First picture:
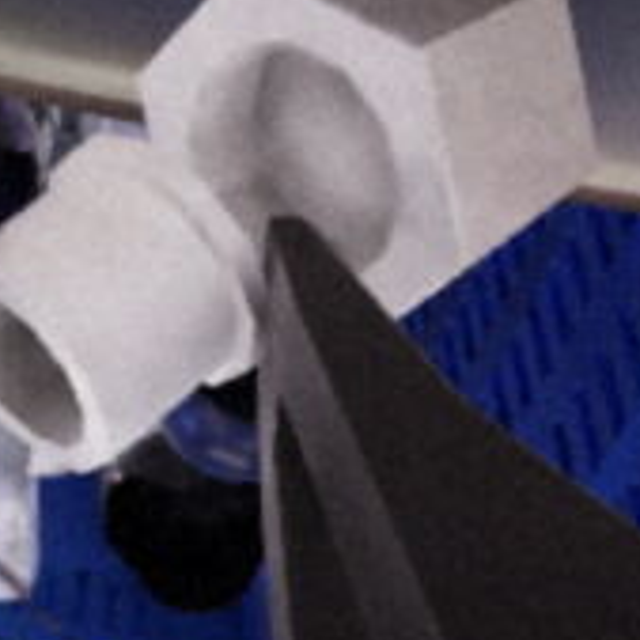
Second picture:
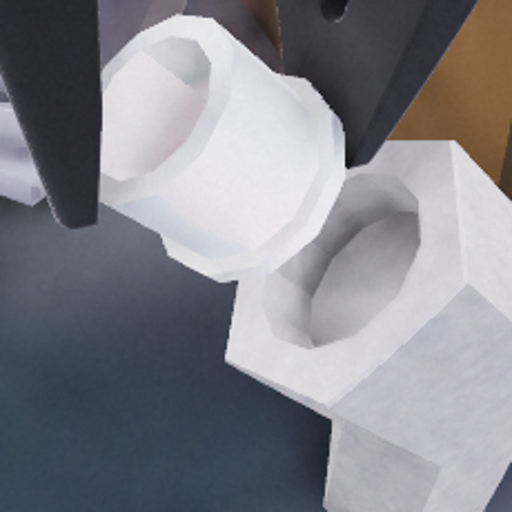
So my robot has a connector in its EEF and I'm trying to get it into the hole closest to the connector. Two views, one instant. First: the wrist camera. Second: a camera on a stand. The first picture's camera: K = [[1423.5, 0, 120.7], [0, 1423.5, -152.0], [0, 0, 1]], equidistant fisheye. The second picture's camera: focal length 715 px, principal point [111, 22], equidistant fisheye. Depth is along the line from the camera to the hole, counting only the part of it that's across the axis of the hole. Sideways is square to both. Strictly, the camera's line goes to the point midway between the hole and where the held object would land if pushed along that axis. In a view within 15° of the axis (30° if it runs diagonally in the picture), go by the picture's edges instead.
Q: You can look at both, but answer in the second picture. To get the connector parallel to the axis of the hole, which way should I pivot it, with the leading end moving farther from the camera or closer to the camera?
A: Closer
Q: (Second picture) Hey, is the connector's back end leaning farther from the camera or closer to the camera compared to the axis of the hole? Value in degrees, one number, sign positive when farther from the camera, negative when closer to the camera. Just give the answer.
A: -15
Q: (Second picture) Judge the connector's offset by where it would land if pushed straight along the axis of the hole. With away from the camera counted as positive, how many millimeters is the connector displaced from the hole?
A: -1.7 mm
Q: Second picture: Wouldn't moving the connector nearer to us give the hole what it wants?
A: No
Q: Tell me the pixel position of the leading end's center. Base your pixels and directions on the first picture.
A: [166, 254]
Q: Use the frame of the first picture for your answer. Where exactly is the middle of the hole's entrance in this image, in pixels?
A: [288, 167]
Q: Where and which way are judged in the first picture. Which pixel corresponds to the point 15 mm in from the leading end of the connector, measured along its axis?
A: [37, 354]
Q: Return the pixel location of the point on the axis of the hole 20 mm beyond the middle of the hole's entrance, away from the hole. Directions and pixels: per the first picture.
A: [142, 240]
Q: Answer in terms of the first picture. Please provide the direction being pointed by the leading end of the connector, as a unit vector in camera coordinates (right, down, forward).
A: [0.70, -0.38, 0.61]
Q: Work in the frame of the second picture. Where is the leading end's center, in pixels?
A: [251, 178]
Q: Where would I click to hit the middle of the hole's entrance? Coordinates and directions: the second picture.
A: [337, 257]
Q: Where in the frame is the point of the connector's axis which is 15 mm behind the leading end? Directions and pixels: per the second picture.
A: [161, 116]
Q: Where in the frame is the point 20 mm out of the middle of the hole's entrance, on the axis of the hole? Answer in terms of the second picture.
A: [228, 173]
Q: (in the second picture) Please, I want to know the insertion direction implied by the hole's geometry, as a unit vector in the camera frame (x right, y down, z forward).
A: [0.75, 0.61, 0.26]
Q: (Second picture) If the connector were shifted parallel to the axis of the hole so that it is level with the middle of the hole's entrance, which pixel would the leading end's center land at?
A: [349, 255]
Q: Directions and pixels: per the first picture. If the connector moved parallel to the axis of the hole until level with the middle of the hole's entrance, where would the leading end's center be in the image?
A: [297, 186]
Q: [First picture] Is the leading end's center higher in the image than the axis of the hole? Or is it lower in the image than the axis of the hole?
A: Lower
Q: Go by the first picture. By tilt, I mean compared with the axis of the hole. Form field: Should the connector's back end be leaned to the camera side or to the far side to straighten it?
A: The back end should be leaned 11° to the camera side.
